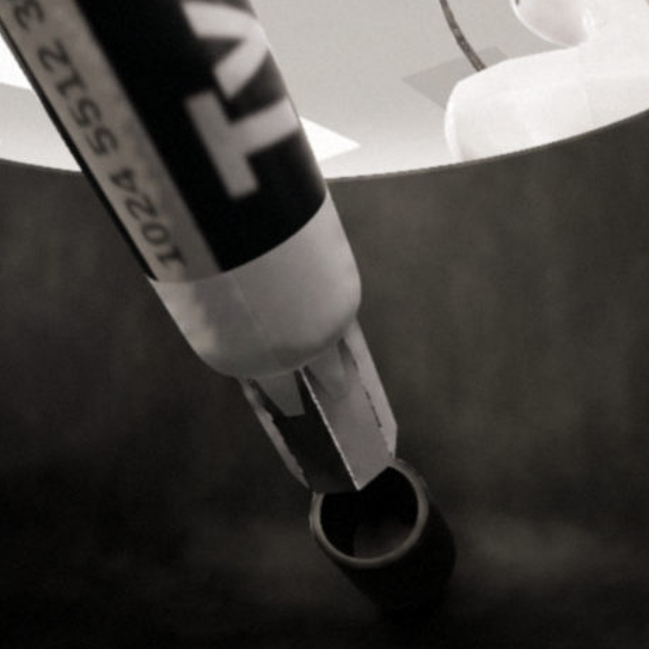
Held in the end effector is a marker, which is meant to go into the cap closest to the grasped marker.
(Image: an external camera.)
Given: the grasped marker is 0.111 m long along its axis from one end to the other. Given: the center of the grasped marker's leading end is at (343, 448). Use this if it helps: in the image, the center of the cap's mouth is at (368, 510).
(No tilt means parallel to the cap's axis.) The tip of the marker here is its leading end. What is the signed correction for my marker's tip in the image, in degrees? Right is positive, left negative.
-2°

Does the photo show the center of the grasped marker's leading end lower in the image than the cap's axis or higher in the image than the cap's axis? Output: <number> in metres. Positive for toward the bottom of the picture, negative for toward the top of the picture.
-0.0031

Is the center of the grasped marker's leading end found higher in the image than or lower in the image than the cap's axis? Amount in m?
0.0031 m higher

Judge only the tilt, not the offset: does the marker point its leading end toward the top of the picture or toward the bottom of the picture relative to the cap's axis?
down

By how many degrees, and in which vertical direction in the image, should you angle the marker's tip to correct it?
16° up

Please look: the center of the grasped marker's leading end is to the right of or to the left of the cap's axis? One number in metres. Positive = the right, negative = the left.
+0.0003
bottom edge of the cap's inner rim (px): (370, 559)
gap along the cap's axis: 0.0131 m
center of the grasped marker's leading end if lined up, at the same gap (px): (341, 474)
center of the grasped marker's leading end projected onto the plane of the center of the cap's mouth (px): (369, 487)
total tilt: 17°
